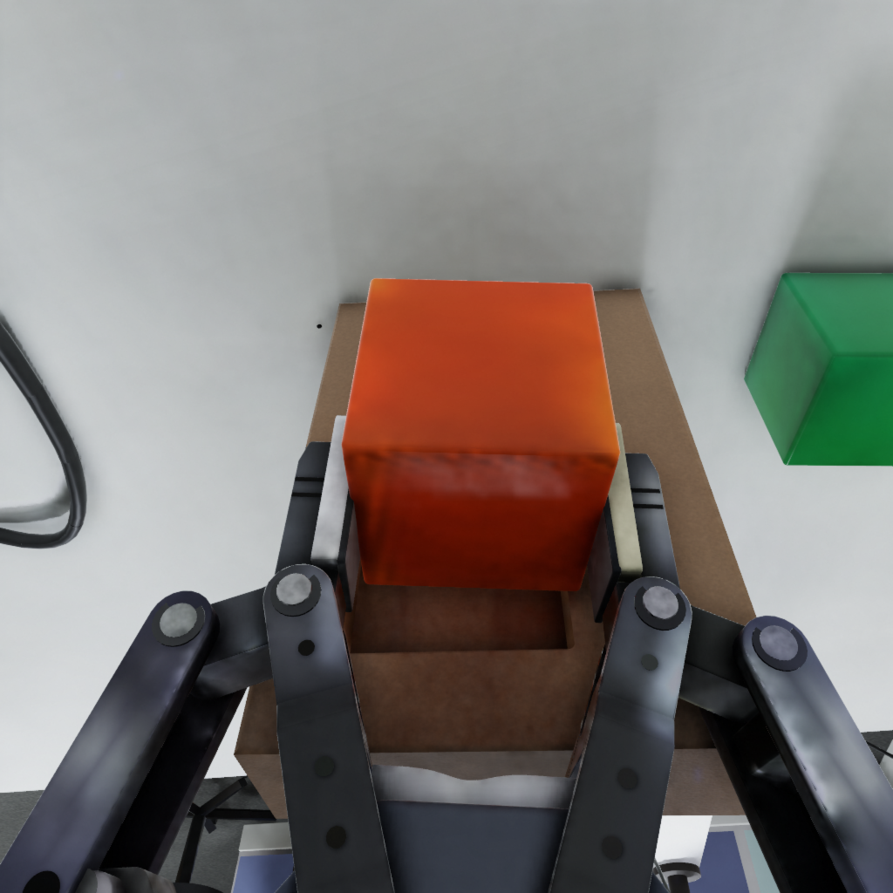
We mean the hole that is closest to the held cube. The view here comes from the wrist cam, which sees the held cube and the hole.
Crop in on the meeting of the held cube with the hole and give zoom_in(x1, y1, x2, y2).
zoom_in(240, 250, 760, 770)
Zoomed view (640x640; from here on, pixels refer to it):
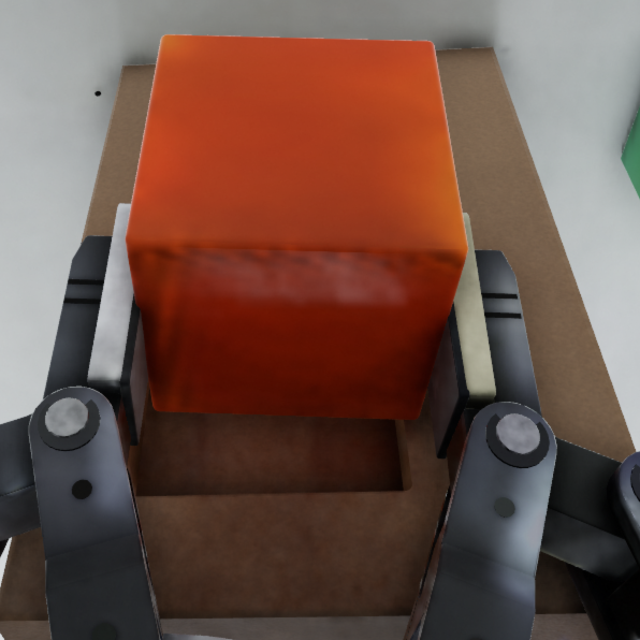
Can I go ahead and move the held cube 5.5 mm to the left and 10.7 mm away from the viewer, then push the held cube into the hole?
Not yet. That move goes the wrong way. Swing the held cube's back end 3.8 degrees to the left and 5.6 degrees away from the viewer, pivoting on its leading end. Move the held cube 5.5 mm to the left and 10.7 mm toward the viewer. Then slide it straight in.
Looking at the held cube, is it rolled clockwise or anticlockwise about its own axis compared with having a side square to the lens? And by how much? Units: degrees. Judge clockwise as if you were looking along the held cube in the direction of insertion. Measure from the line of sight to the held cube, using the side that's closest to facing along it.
Anticlockwise, 1.9 degrees
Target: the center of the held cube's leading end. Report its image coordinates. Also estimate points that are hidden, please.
(287, 309)
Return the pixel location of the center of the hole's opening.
(264, 373)
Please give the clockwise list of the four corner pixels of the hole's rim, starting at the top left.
(148, 282), (384, 273), (413, 490), (117, 497)
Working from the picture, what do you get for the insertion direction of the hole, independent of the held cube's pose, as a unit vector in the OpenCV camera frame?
[0.07, 0.72, 0.69]
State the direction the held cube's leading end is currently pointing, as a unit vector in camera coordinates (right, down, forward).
[0.00, 0.66, 0.75]
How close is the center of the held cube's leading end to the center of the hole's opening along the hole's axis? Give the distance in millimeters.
6.8 mm
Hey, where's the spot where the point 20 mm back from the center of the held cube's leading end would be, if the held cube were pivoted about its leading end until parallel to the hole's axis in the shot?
(282, 238)
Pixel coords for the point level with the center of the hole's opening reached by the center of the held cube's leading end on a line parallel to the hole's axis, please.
(288, 331)
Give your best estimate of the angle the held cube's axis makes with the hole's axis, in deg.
6.8 degrees
